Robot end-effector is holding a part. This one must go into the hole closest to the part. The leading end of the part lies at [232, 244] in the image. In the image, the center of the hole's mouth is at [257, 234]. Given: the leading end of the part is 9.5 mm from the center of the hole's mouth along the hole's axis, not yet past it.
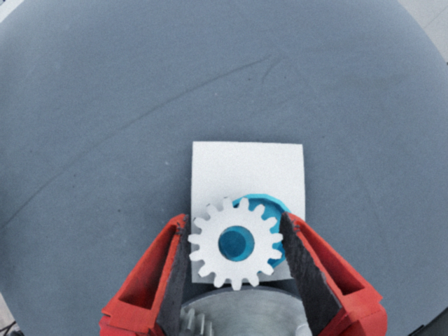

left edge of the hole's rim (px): [219, 235]
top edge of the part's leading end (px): [231, 206]
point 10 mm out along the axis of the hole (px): [260, 237]
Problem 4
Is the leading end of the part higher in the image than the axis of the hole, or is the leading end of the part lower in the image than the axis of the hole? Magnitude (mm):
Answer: lower, 3 mm
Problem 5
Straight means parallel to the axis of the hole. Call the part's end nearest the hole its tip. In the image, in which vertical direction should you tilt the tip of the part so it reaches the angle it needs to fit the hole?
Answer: Up
